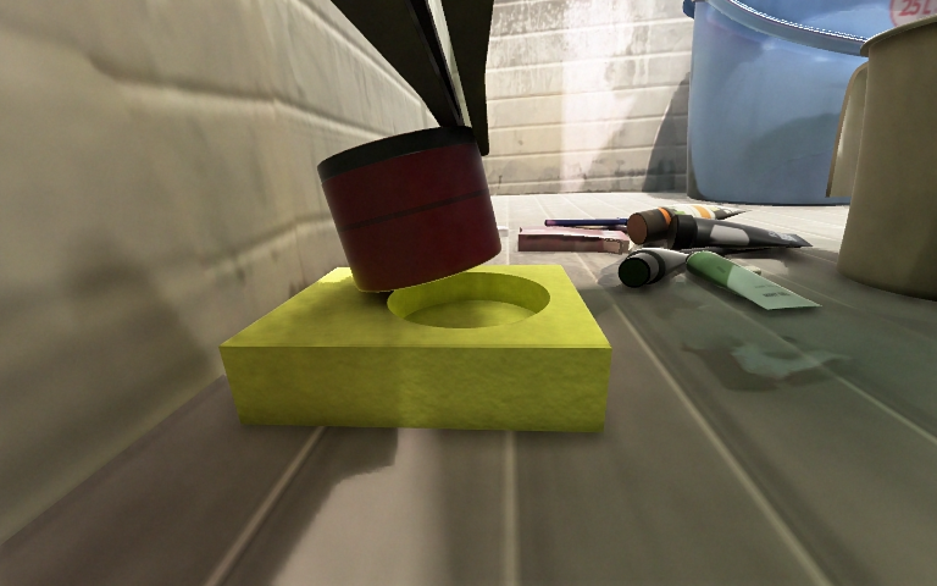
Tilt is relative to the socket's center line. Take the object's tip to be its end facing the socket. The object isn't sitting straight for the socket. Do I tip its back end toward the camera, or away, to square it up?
Toward
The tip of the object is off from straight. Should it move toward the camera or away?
away
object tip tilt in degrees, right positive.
12
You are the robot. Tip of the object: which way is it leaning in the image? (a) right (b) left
a
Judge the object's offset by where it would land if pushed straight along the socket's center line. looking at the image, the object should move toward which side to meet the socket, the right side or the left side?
the right side
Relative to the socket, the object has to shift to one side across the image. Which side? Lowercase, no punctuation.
right
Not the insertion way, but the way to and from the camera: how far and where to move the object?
12.5 mm closer to the camera
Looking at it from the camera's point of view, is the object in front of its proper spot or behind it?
behind
